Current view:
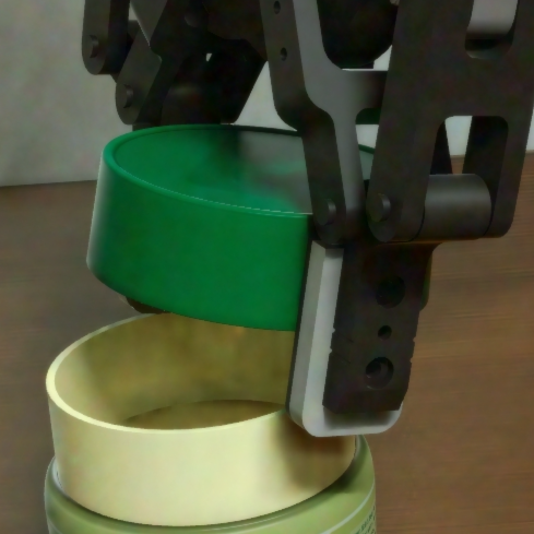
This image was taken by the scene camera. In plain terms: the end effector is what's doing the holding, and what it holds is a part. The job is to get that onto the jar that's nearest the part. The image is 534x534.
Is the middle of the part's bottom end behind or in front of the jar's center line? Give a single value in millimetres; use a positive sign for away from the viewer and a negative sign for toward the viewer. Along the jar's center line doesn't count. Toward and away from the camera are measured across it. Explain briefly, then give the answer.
Leading end at [257, 276], jar at [196, 366]
Gap along the axis ≈ 19.5 mm
Pushed straight on, it lands at [266, 365]
Its miss has a component of 6.0 px toward the viewer
Scale that way ≈ 2.07 px/mm
Offset = 6.0 / 2.07 = 2.9 mm
=> -2.9
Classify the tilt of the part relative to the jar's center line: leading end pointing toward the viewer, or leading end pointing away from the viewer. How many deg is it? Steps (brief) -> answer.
If it were straight, the part would be seen about 67° from end-on
It's seen about 73° from end-on
Its rear end leans 73 - 67 = 6° away from the viewer, so its leading end points toward the viewer
=> 6° toward
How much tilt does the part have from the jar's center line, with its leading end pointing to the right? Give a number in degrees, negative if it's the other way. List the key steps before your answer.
Leading end at [257, 276]
20 mm back along its center line: [268, 180]
If it were straight, that would be at [248, 183]
The difference has a component of 20.5 px to the right
At about 5.08 px/mm, that's 20.5 / 5.08 = 4.0 mm
Its rear end leans asin(4.0 / 20) = 12° that way, so its leading end points to the left
=> -12
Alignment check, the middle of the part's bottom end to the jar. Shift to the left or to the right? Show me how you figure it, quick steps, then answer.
Leading end at [257, 276], jar at [196, 366]
Gap along the axis ≈ 19.5 mm
Pushed straight on, it lands at [266, 365]
Its miss has a component of 69.2 px to the right
Scale that way ≈ 4.95 px/mm
Offset = 69.2 / 4.95 = 14.0 mm
=> Left
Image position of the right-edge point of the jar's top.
[348, 350]
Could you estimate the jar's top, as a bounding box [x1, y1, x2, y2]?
[44, 304, 348, 433]
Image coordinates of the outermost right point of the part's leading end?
[428, 292]
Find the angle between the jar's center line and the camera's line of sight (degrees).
65
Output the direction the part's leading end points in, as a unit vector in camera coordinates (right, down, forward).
[-0.10, 0.95, 0.30]
